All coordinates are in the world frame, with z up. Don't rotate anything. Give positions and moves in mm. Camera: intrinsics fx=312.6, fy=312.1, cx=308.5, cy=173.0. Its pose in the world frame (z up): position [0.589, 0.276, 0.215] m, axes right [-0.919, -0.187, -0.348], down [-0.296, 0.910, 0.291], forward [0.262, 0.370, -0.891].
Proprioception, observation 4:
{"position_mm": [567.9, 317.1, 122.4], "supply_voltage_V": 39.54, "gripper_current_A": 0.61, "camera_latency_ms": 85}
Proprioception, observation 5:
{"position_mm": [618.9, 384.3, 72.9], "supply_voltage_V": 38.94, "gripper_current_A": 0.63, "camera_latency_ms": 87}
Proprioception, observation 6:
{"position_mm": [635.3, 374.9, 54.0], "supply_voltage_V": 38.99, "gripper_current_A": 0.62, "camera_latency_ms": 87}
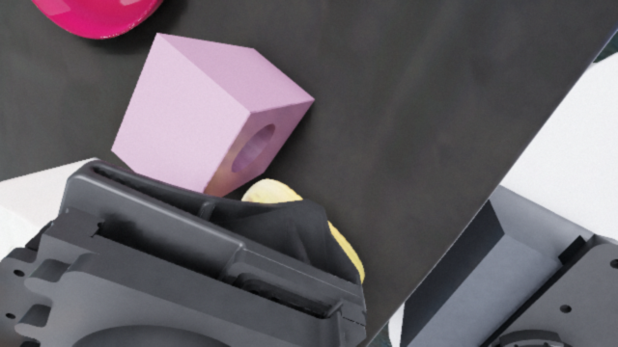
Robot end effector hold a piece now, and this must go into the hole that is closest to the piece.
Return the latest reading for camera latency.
87 ms
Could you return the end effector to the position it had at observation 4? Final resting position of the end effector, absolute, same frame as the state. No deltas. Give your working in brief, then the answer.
Now at [635.3, 374.9, 54.0]
Move by [-67.4, -57.8, 68.4]
x: 635.3 - 67.4 = 567.9
y: 374.9 - 57.8 = 317.1
z: 54.0 + 68.4 = 122.4
Final answer: [567.9, 317.1, 122.4]
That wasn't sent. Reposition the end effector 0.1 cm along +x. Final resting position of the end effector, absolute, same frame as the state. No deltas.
[636.3, 374.9, 54.0]
